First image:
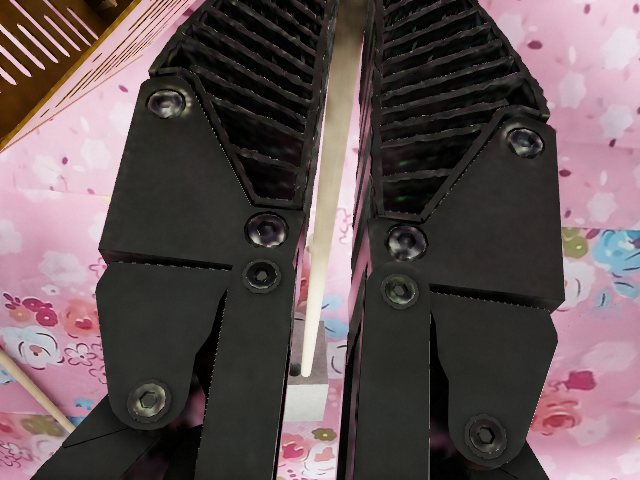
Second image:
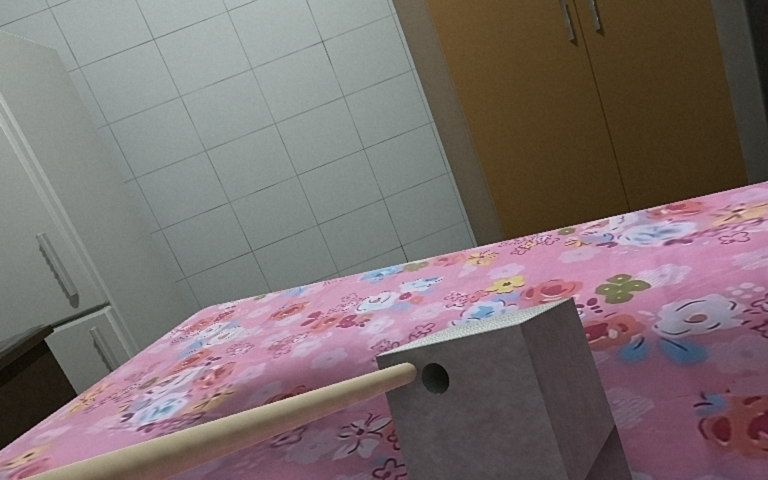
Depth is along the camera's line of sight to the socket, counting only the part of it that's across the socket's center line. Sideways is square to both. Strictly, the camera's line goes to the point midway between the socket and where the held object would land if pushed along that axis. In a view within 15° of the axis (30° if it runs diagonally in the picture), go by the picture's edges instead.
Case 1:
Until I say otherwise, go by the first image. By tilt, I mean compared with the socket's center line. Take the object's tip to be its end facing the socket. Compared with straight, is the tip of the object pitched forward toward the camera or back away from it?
The tip is pitched back away from the camera.
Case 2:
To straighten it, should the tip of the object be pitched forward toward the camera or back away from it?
The tip should be pitched forward toward the camera.
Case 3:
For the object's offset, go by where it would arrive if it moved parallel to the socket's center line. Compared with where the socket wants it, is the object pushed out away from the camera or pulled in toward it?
Pulled in
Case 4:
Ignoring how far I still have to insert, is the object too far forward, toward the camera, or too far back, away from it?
It's too far forward.
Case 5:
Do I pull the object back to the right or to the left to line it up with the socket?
left
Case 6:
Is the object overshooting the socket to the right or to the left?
right
